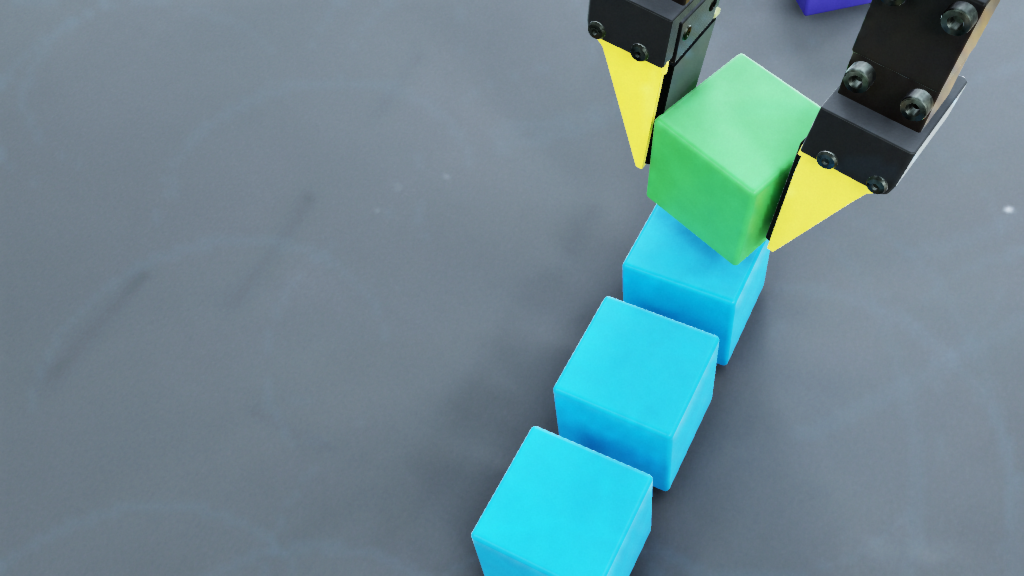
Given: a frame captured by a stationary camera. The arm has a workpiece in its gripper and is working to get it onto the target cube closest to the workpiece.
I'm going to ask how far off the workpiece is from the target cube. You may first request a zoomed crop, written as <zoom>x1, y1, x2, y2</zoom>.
<zoom>510, 0, 880, 370</zoom>
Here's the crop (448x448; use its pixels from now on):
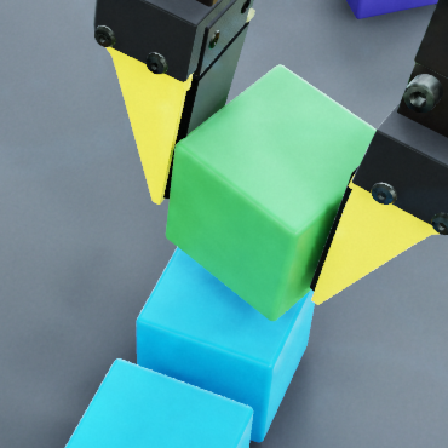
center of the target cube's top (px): [229, 290]
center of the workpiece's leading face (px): [265, 239]
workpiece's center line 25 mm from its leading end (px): [283, 160]
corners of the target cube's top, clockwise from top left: [190, 219], [323, 261], [272, 369], [133, 320]
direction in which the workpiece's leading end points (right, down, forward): [0.05, 0.52, 0.86]

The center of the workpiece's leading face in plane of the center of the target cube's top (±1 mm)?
no
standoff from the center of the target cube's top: 8.1 mm
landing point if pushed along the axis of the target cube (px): [263, 263]

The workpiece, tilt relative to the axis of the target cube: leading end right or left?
left

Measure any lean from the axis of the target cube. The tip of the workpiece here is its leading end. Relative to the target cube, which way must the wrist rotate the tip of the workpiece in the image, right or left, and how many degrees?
Right, 4 degrees

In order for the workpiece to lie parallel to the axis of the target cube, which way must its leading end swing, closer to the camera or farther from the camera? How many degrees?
closer, 4 degrees

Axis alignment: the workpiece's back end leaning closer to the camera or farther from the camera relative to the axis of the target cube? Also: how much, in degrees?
closer, 4 degrees

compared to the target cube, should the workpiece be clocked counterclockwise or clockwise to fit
counterclockwise

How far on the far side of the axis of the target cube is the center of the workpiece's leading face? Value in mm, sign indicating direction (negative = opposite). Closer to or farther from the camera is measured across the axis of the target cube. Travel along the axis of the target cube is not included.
8.0

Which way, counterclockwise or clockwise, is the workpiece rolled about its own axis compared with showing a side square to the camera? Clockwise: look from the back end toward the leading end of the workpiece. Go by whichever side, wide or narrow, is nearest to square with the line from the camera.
clockwise

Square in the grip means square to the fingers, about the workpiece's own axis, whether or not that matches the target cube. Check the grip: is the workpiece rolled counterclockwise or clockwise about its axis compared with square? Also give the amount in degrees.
clockwise, 12 degrees

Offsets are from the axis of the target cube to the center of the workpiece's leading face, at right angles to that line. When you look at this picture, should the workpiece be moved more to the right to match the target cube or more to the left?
left
